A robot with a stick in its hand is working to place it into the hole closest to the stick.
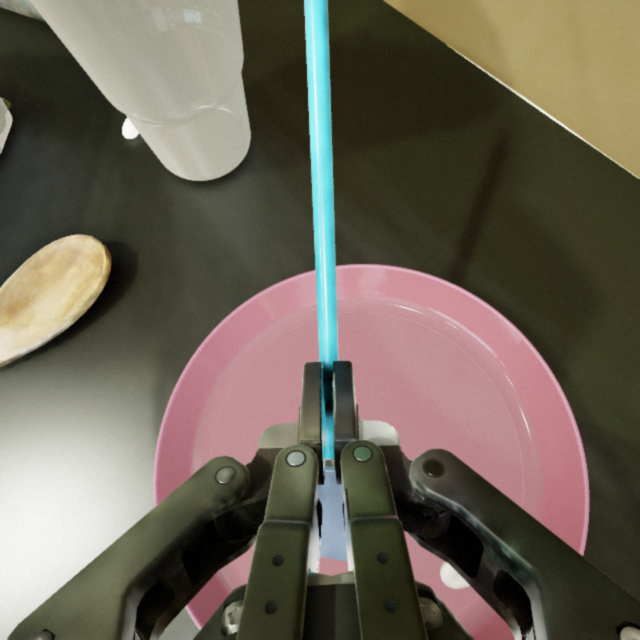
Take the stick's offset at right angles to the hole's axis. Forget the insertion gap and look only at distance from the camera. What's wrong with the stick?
Too far from the camera.
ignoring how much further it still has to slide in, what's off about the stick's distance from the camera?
it's too far
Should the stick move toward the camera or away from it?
toward
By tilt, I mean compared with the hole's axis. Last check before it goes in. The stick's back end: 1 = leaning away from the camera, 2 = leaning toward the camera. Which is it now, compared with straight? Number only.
2
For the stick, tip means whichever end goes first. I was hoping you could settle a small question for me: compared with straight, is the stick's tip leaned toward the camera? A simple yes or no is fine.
No
